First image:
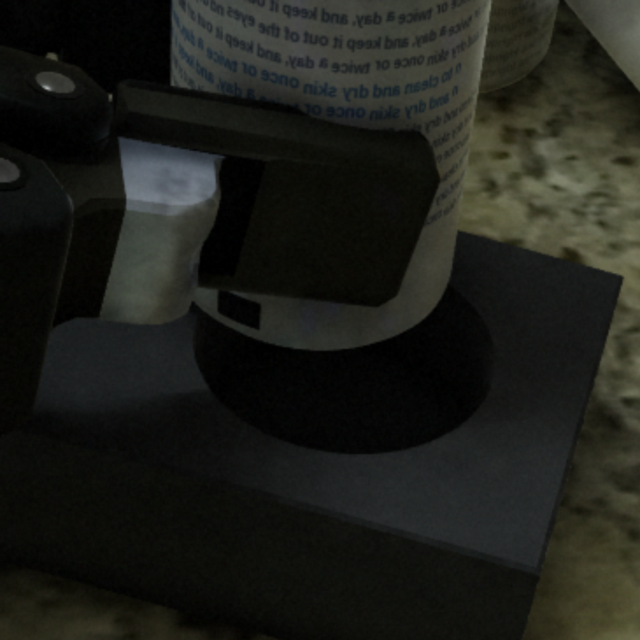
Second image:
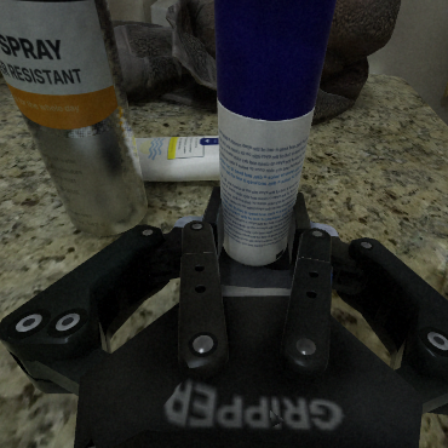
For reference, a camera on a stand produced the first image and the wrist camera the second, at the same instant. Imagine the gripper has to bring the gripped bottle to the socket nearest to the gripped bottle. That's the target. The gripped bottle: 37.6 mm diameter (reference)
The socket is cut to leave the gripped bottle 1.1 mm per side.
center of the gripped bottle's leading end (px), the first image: x=311, y=274
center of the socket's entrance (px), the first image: x=347, y=344
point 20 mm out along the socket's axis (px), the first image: x=361, y=226
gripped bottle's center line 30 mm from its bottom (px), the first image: x=326, y=82
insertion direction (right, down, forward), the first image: [-0.18, 0.70, 0.69]
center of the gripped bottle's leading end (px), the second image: x=254, y=243
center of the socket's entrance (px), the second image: x=276, y=243
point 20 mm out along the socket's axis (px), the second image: x=282, y=219
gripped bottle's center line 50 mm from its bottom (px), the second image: x=260, y=171
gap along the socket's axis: 0.001 m
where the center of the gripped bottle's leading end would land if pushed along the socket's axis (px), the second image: x=254, y=244
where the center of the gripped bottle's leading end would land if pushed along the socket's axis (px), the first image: x=310, y=279
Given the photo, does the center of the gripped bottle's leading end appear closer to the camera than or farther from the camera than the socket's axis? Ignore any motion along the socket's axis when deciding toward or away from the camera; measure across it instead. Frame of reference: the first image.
farther
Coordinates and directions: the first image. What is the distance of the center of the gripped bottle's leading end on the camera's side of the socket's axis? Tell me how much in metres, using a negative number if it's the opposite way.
-0.012
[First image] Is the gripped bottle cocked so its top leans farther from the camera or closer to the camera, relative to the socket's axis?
farther
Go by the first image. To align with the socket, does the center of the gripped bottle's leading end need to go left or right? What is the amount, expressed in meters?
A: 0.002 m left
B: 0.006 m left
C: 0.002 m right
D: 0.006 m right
D
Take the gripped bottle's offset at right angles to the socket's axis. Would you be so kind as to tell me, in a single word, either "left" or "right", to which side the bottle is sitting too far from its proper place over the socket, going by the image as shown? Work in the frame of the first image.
left
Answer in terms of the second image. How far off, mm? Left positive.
13 mm
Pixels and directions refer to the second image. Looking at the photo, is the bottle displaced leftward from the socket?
Yes
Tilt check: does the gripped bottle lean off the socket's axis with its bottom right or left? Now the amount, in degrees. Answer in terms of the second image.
right, 3.1°
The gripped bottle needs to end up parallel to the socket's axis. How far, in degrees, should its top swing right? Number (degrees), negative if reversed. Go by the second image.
3.1
